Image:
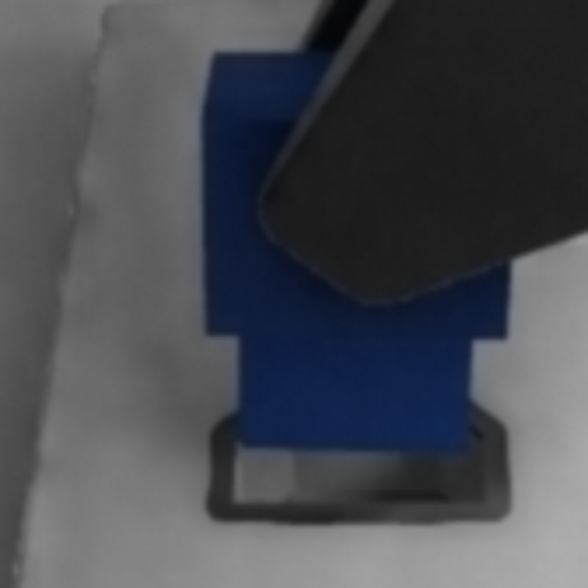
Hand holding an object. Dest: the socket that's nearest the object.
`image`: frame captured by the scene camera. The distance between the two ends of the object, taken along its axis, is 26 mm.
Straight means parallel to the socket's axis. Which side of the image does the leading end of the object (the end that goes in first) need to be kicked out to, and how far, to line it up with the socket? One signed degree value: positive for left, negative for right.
-4.4°

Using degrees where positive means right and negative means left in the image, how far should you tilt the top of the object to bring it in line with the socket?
-4.4°

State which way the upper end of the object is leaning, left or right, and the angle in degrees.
Right, 4.4 degrees

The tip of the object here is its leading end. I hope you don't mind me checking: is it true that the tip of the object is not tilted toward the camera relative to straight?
No

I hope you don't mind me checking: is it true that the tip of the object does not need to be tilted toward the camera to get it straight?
Yes
